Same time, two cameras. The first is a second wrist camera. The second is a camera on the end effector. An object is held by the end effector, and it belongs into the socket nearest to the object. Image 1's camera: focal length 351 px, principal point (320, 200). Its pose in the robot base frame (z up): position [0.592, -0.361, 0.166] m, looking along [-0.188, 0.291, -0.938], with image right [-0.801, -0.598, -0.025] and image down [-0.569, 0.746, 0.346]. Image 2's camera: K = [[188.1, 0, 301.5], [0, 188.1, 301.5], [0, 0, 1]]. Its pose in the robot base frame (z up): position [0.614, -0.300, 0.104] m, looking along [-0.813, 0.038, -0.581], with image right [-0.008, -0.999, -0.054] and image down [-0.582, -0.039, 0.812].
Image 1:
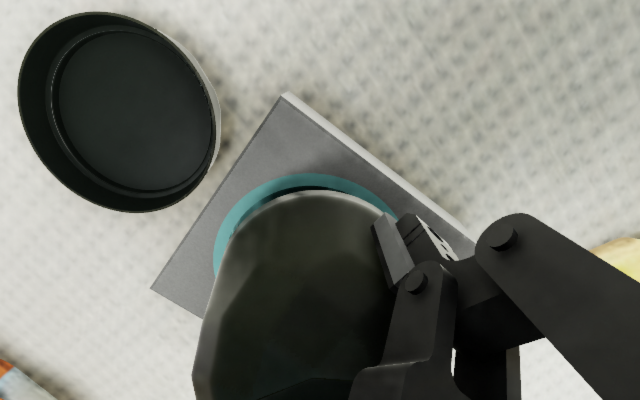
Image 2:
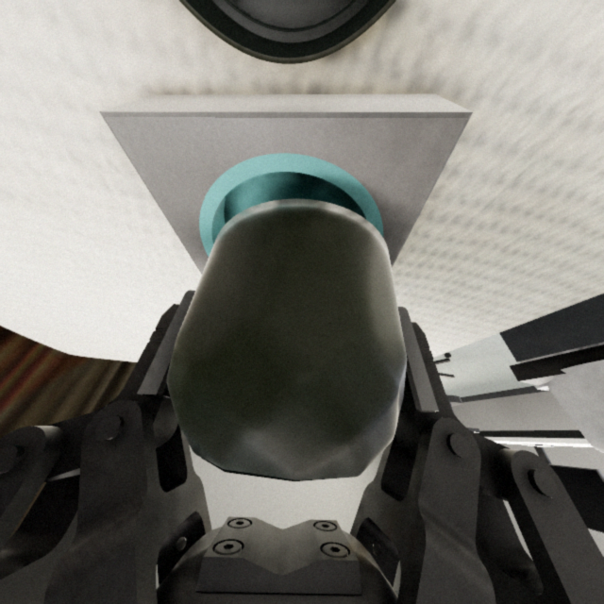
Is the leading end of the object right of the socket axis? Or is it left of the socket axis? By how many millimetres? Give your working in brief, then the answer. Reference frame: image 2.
Leading end at (300, 277), socket at (291, 257)
Gap along the axis ≈ 13.9 mm
Pushed straight in, it lands at (302, 257)
Its miss has a component of 10.4 px right
Scale that way ≈ 1.95 px/mm
Offset = 10.4 / 1.95 = 5.3 mm
Final answer: Right, 5.3 mm
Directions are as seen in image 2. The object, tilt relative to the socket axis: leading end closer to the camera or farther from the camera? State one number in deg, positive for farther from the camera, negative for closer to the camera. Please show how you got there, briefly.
Leading end at (300, 277)
50 mm back along its center line: (290, 396)
If it were straight, that would be at (291, 394)
The difference has a component of 2.6 px farther from the camera
At about 0.55 px/mm, that's 2.6 / 0.55 = 4.7 mm
Its back end leans asin(4.7 / 50) = 5° that way, so its leading end points closer to the camera
Final answer: -5
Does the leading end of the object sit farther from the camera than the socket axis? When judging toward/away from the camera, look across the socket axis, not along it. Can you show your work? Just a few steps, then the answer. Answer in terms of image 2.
Image 2: leading end at (300, 277), socket at (291, 257)
Image 1: leading end at (317, 277), socket at (312, 269)
Let g be the gap along the axis, d the offset away from image 2's camera, and s the offset to the right in image 2
s ≈ 5.3 mm
In image 2 it looks 8.3 mm out along the axis: 0.66 g + 0.75 d - 0.03 s = 8.3
In image 1 it looks 2.4 mm across the axis (right is positive): 0.79 d + 0.62 s = 2.4
Solving: g = 14.1 mm, d = -1.1 mm
Final answer: No
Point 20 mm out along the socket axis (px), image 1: (309, 296)
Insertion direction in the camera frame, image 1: [0.03, -0.35, 0.94]
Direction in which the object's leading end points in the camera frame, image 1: [-0.04, -0.41, 0.91]
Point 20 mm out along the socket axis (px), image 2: (288, 287)
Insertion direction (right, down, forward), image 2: [0.05, -0.81, 0.58]
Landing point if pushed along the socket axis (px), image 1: (318, 260)
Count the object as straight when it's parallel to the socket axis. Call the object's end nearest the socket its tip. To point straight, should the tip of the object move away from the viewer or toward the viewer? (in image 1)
away
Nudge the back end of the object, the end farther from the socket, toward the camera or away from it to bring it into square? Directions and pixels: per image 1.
Toward the camera
